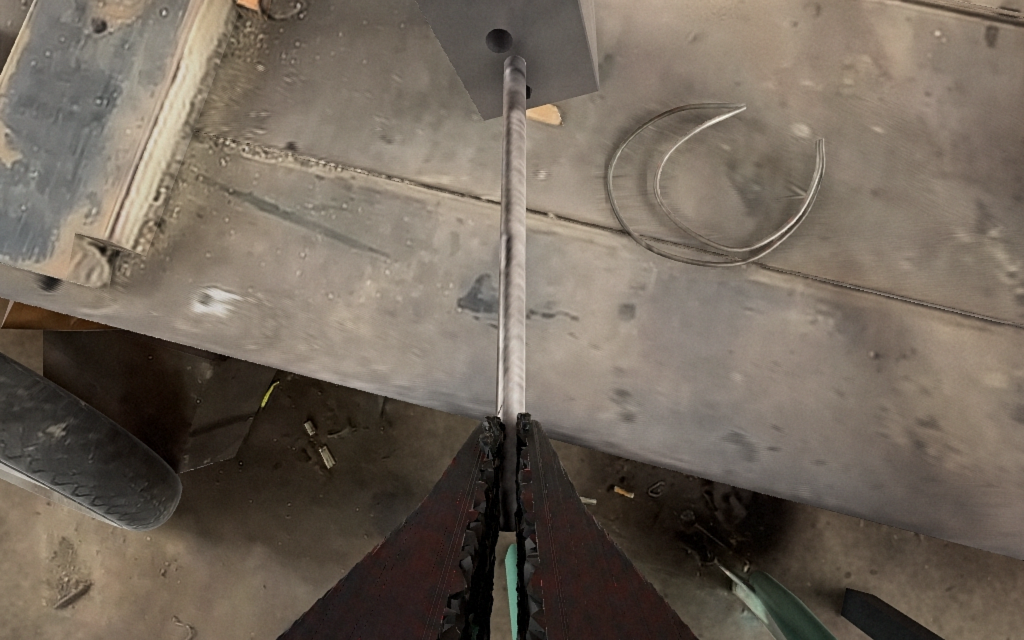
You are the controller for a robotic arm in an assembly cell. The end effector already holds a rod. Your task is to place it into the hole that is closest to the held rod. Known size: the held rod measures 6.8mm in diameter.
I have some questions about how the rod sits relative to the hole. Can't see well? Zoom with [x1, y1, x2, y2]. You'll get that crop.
[430, 0, 590, 160]
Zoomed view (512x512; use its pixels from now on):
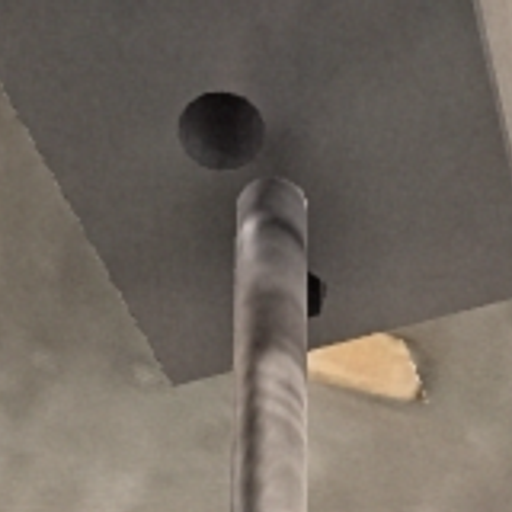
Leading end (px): [272, 207]
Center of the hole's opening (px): [221, 132]
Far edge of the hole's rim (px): [221, 171]
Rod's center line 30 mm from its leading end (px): [268, 460]
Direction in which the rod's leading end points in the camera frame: [0.01, -0.94, 0.34]
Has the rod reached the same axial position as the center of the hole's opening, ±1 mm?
No
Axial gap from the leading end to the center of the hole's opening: 3.9 mm
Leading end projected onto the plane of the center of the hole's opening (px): [272, 176]
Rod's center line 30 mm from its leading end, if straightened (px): [268, 466]
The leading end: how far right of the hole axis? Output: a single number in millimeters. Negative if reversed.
4.9
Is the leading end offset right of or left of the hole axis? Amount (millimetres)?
Right, 4.9 mm
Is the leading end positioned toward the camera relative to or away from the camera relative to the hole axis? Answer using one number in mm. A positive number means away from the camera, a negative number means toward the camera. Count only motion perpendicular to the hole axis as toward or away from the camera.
4.6
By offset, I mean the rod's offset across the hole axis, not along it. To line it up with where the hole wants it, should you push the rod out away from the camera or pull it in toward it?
Pull in
